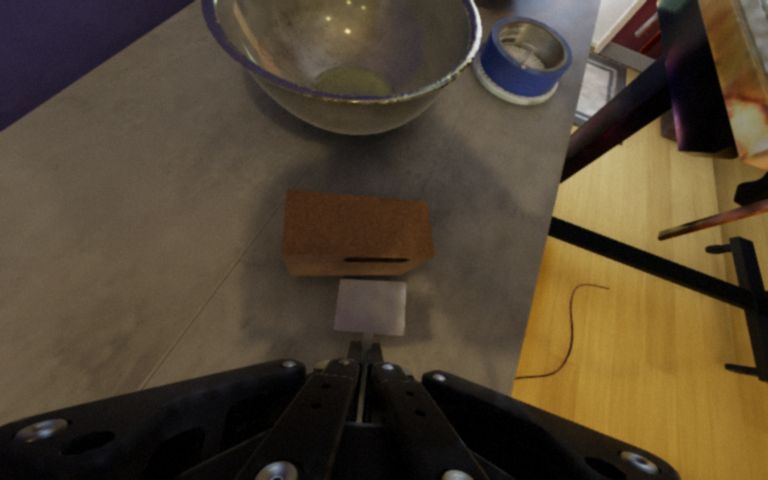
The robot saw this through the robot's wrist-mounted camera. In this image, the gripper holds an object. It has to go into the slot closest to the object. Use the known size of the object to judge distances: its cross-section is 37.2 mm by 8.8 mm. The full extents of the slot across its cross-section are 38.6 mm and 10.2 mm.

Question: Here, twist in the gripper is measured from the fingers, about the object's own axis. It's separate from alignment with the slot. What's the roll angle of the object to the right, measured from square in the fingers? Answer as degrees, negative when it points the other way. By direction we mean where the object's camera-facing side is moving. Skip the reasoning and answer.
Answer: -14
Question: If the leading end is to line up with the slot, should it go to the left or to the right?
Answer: Right
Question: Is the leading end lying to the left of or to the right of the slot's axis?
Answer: Left
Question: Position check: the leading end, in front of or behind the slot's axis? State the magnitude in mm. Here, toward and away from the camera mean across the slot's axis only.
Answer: Can't tell exactly from this view: probably between 2.0 mm in front and 8.0 mm behind. A closer look or another angle would help.
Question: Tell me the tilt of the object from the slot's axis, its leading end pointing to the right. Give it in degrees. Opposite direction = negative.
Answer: +8
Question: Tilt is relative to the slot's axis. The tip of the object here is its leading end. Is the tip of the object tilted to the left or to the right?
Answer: The tip is tilted to the right.
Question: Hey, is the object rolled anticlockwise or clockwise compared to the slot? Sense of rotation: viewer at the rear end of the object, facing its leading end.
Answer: Anticlockwise
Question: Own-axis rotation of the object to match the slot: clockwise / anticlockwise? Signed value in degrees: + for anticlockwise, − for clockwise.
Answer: -25
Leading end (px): (372, 281)
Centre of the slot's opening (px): (377, 260)
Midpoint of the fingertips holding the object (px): (363, 361)
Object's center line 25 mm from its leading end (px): (368, 329)
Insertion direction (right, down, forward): [-0.06, -0.95, 0.32]
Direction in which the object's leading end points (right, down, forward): [0.07, -0.95, 0.31]
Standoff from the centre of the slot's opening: 12.0 mm
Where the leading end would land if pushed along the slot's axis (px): (371, 260)
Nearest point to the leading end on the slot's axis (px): (378, 281)
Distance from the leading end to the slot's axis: 3.2 mm
